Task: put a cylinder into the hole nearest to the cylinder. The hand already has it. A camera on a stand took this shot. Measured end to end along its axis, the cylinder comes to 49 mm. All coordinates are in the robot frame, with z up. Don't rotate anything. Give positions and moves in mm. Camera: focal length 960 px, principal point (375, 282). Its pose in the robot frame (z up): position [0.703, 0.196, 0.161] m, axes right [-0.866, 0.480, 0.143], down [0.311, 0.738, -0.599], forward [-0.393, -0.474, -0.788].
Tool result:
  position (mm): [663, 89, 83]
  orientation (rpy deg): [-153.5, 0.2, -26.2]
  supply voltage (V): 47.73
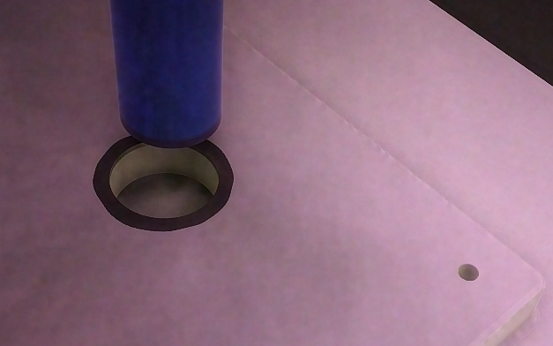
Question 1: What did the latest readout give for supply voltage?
47.73 V

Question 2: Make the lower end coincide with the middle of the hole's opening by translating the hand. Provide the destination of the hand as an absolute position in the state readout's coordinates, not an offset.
[667, 97, 78]

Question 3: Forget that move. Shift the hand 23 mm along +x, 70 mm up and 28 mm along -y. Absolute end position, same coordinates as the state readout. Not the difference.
[686, 61, 153]
